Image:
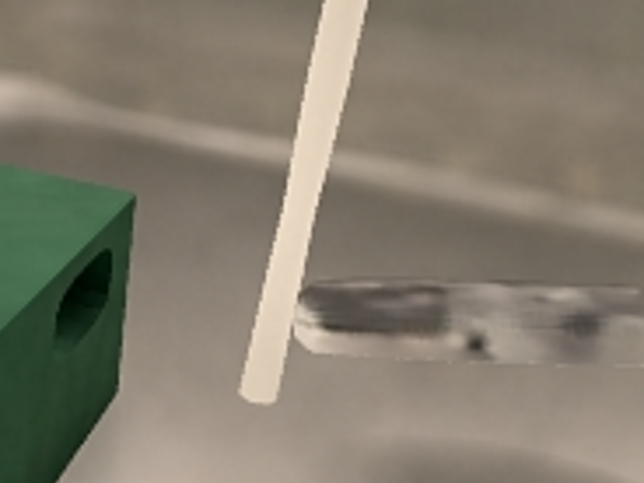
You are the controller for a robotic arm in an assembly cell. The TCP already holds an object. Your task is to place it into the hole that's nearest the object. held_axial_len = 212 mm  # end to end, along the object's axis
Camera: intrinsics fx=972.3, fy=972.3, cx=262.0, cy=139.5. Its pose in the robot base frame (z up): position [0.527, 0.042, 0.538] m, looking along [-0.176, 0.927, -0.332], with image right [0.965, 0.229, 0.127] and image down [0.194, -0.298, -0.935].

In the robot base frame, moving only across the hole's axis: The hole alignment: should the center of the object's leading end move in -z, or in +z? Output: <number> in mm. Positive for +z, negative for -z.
0.1
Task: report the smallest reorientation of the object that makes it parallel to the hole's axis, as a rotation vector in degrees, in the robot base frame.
[0, 9, -6]
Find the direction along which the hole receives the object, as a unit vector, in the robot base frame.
[-1.00, 0.00, 0.00]
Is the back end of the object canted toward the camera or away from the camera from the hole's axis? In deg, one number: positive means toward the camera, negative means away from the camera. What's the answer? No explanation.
0
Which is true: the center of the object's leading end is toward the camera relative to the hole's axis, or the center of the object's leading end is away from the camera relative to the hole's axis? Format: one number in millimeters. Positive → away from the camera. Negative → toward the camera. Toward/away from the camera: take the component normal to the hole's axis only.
9.7
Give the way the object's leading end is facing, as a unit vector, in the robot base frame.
[-0.98, -0.10, -0.16]
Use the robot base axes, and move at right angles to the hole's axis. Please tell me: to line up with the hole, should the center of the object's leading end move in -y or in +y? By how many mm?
11.2 mm -y
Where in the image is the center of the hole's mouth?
x=84, y=302
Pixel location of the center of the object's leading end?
x=296, y=313
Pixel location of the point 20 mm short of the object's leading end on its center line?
x=431, y=318
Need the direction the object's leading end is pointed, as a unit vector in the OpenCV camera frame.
[-0.99, -0.01, 0.14]
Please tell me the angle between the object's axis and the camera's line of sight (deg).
84
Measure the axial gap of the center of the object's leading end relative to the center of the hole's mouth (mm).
29.5
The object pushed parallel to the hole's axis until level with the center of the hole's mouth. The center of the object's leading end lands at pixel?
x=113, y=271
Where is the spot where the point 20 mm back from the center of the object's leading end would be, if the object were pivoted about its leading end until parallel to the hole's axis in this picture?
x=428, y=344
